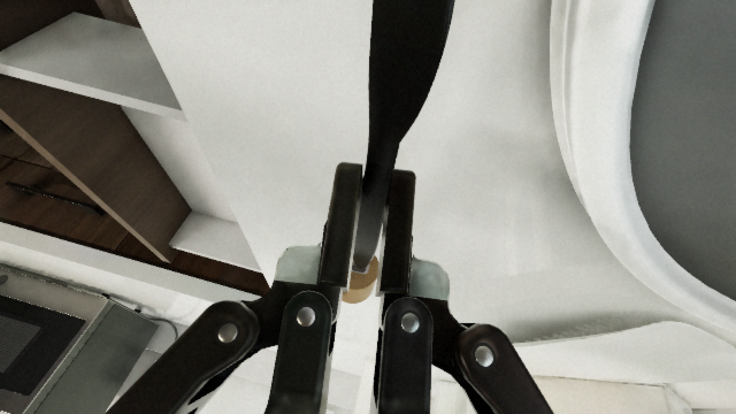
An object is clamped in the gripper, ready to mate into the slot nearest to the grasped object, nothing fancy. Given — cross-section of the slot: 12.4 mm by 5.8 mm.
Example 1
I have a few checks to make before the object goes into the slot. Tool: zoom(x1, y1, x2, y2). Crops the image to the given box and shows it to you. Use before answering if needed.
zoom(310, 190, 430, 310)
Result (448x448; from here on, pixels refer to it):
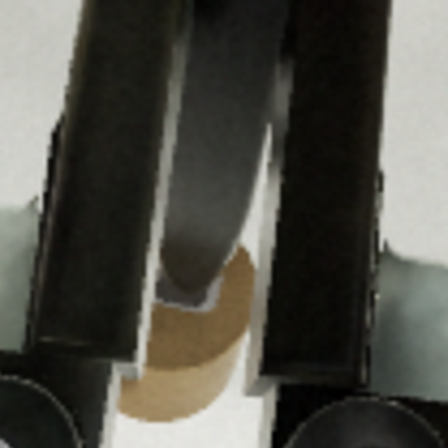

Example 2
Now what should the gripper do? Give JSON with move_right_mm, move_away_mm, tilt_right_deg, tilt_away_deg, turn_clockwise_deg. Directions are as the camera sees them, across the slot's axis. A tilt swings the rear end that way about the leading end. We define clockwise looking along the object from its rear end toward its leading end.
{"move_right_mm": -2.8, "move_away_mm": 0.3, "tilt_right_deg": 1, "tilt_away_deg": 1, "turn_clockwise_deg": -1}
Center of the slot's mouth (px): (168, 283)
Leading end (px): (187, 284)
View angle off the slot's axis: 23°
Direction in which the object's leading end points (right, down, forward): [-0.08, 0.55, 0.83]
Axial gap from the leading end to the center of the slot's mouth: 1.6 mm
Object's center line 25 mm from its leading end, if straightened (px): (202, 210)
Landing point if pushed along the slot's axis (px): (186, 288)
